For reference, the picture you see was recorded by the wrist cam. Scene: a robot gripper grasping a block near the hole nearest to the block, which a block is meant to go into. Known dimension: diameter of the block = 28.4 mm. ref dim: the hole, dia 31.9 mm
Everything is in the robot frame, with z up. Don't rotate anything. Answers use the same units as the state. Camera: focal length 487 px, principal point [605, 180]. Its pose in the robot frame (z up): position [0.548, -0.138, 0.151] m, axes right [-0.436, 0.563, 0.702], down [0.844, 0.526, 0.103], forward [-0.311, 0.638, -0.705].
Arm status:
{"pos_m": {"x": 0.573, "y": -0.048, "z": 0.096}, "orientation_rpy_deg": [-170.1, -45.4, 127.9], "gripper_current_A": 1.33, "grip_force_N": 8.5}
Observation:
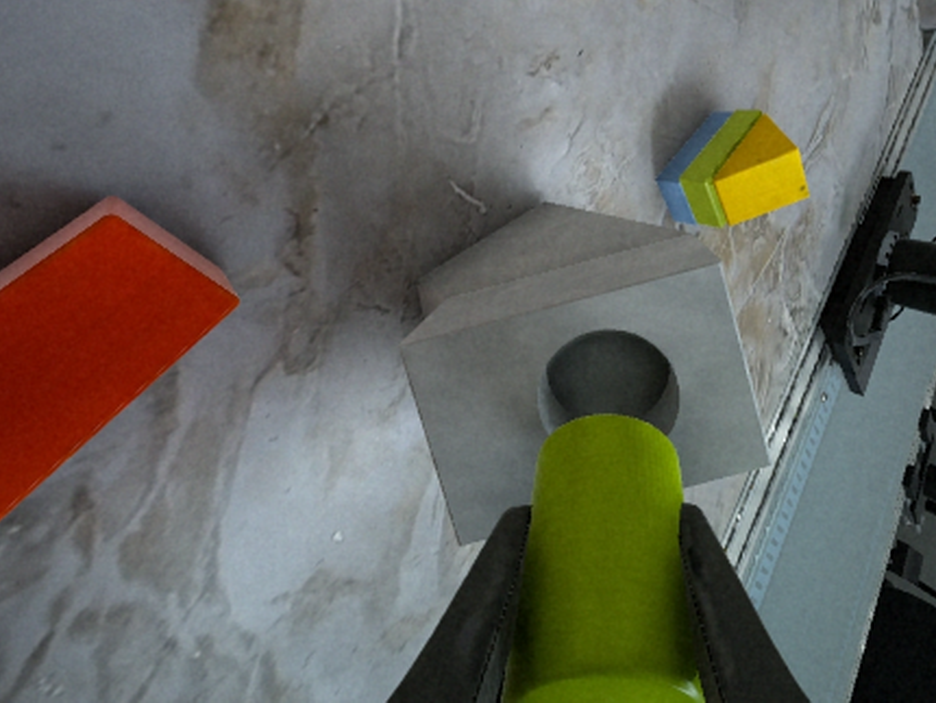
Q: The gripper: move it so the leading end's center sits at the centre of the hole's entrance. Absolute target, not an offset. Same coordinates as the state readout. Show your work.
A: Now at {"x": 0.573, "y": -0.048, "z": 0.096}
Move by {"x": -0.010, "y": 0.003, "z": -0.008}
x: 0.573 - 0.010 = 0.563
y: -0.048 + 0.003 = -0.045
z: 0.096 - 0.008 = 0.088
=> {"x": 0.563, "y": -0.045, "z": 0.088}

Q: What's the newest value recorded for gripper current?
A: 1.33 A
